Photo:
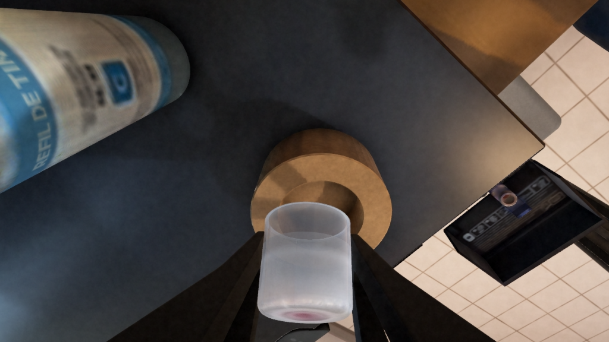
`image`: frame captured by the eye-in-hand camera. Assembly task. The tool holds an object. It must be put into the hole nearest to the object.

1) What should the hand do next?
Swing the object's rear end 25.2° nearer to the camera, pivoting on its leading end. Shift the object 5.7 mm to the right and 4.7 mm further from the camera. Then slide it straight in.
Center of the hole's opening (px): [320, 218]
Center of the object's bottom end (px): [307, 223]
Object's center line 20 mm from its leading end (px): [306, 271]
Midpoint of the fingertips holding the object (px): [307, 244]
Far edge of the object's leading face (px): [308, 240]
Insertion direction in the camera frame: [0.02, -0.46, 0.89]
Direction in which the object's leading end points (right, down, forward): [0.03, -0.79, 0.61]
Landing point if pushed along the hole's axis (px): [307, 209]
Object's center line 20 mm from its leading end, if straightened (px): [306, 258]
